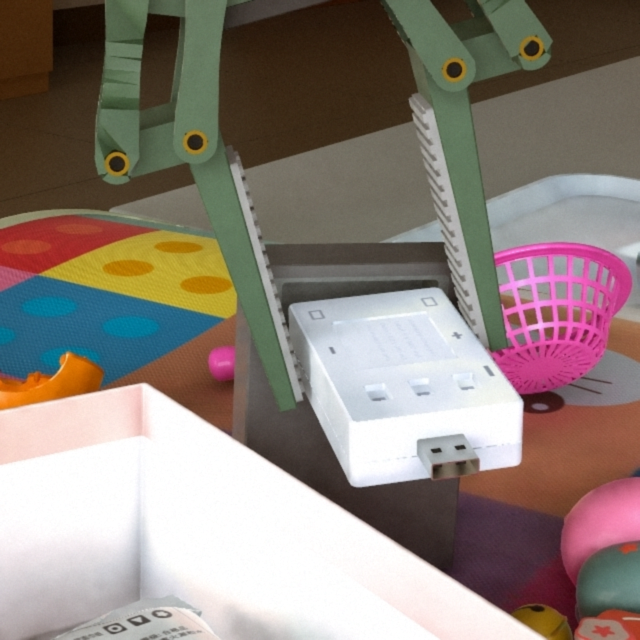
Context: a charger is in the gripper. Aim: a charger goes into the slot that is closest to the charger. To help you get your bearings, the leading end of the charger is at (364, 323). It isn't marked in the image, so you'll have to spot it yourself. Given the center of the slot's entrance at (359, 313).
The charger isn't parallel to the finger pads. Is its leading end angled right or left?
Left

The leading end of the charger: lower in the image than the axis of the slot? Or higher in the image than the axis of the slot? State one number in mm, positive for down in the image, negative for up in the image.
2

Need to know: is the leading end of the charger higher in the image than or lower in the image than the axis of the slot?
Lower

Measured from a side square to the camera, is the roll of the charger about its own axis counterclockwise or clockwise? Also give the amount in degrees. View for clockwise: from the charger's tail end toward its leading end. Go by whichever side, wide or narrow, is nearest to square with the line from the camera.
Clockwise, 27.6 degrees

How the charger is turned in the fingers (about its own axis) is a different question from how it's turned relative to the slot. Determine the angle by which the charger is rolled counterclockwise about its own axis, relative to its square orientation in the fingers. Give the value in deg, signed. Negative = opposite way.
-12.6

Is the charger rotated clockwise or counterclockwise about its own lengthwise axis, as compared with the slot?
Counterclockwise

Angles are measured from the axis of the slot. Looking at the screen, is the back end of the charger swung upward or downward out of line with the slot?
downward

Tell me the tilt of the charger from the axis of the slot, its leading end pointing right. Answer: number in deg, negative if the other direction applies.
-0.9

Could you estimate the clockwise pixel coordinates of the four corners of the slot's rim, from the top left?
(282, 282), (438, 279), (434, 343), (279, 347)

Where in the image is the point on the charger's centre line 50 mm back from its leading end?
(413, 403)

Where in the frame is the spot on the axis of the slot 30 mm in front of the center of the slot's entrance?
(385, 349)

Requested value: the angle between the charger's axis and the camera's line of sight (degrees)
28.8 degrees

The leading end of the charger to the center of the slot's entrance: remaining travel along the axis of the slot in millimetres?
4 mm

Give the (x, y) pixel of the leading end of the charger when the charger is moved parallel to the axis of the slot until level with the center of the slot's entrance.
(361, 318)

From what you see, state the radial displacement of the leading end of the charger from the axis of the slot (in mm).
2 mm
